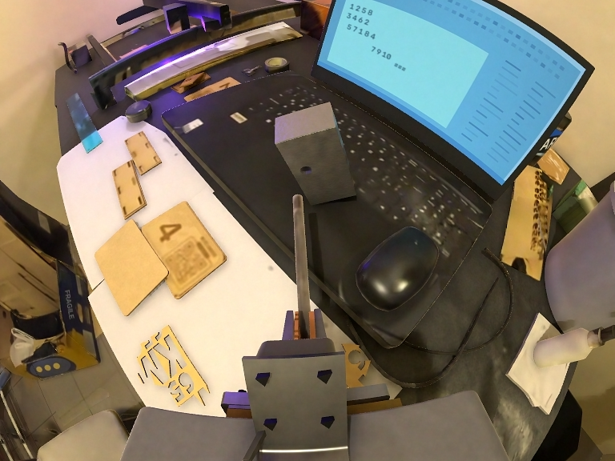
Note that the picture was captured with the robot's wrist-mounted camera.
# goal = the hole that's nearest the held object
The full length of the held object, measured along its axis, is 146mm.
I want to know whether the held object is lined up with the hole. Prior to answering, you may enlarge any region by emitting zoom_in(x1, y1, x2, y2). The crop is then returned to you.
zoom_in(250, 130, 350, 230)
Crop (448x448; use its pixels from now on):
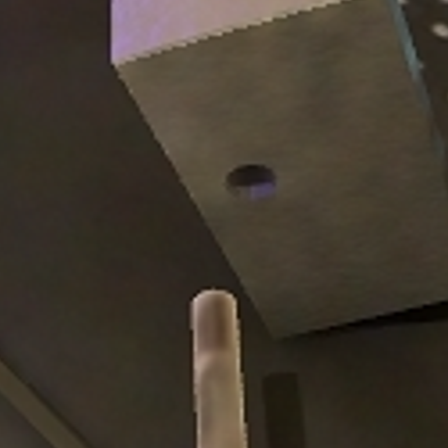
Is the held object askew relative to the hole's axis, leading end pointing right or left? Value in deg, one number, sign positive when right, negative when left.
0
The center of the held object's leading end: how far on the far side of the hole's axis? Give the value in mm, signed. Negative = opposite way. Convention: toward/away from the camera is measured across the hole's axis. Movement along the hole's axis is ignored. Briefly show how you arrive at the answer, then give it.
Leading end at [213, 303], hole at [250, 182]
Gap along the axis ≈ 31.0 mm
Pushed straight in, it lands at [206, 177]
Its miss has a component of 8.7 px to the near side
Scale that way ≈ 3.29 px/mm
Offset = 8.7 / 3.29 = 2.6 mm
=> -2.6
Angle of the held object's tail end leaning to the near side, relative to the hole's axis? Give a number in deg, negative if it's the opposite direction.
+5
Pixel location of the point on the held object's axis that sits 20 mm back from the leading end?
[218, 391]
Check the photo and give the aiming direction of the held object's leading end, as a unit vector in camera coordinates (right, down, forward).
[-0.06, -0.83, 0.55]
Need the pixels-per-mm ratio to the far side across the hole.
3.3
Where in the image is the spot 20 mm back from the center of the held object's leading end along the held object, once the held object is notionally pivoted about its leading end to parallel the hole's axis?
[219, 397]
